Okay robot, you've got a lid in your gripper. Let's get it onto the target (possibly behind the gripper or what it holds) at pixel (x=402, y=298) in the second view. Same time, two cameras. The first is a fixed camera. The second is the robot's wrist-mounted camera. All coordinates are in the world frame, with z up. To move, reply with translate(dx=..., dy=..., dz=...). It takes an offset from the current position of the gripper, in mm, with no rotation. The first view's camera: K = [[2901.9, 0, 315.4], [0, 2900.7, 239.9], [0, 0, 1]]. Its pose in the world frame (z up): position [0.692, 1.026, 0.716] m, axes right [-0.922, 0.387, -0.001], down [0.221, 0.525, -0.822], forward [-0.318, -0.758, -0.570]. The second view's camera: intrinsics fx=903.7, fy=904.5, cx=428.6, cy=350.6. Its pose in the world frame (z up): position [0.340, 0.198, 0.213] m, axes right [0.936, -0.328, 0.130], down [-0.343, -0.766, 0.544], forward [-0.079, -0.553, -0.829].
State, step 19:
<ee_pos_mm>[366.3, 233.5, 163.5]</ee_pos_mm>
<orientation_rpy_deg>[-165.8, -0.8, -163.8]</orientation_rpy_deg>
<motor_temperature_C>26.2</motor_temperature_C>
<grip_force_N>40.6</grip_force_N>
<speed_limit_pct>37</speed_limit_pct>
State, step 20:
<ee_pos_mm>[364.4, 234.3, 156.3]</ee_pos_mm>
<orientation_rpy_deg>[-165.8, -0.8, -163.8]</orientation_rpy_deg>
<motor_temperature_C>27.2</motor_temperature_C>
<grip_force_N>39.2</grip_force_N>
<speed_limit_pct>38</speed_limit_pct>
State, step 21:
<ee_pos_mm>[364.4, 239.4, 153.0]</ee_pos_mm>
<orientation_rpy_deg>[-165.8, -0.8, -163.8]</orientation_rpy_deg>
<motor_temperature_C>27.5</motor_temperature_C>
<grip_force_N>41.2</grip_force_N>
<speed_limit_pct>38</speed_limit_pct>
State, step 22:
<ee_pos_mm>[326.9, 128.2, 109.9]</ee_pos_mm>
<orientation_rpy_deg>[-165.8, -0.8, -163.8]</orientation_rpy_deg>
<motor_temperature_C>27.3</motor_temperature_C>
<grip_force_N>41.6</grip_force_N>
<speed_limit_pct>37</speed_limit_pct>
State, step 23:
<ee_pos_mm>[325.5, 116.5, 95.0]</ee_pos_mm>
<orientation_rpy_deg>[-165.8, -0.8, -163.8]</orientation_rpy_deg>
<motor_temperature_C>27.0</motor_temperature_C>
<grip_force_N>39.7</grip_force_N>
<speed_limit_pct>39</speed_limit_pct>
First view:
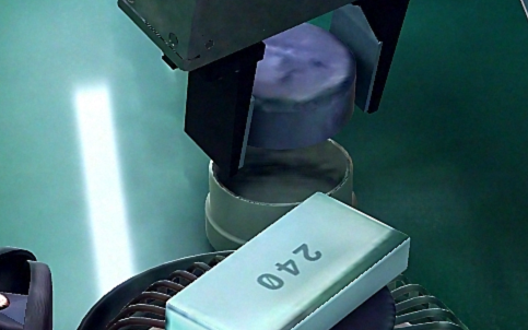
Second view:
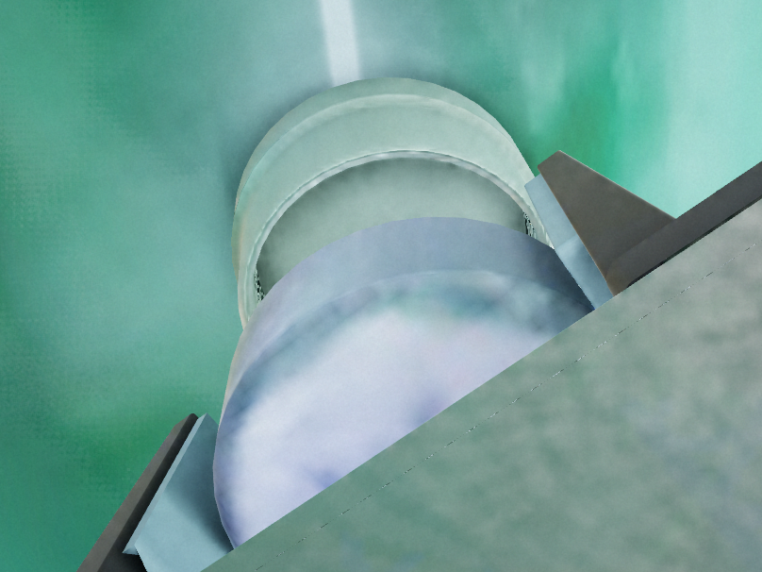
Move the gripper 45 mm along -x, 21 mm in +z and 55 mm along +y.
translate(dx=-45.0, dy=55.0, dz=21.0)
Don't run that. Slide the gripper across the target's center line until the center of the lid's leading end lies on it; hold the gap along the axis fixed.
translate(dx=-0.4, dy=3.1, dz=0.0)
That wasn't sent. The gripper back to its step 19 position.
translate(dx=40.8, dy=117.0, dz=68.5)
